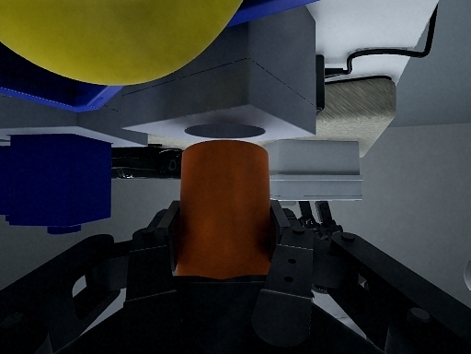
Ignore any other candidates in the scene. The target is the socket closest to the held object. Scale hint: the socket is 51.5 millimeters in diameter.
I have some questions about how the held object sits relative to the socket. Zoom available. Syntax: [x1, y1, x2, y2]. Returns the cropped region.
[80, 30, 340, 290]
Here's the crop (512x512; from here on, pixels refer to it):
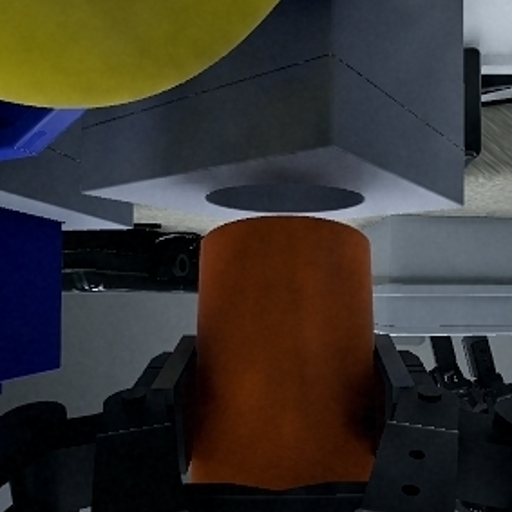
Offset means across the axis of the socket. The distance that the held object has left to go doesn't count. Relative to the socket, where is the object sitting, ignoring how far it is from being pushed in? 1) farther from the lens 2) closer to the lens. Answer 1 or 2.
2
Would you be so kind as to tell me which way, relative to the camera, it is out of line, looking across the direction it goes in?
Toward the camera
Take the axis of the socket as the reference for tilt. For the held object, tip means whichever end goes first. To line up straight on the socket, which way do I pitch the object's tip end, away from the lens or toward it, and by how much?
Toward the lens, 13.9°
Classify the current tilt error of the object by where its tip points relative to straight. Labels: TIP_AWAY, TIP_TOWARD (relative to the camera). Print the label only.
TIP_AWAY
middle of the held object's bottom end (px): (285, 247)
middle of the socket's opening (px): (285, 200)
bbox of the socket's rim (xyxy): [205, 184, 364, 213]
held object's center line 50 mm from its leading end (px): (286, 426)
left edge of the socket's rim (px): (205, 200)
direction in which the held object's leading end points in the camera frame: [-0.01, -0.97, 0.26]
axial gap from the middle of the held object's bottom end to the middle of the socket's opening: 17.6 mm
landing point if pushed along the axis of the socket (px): (286, 186)
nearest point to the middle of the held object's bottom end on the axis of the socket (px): (285, 253)
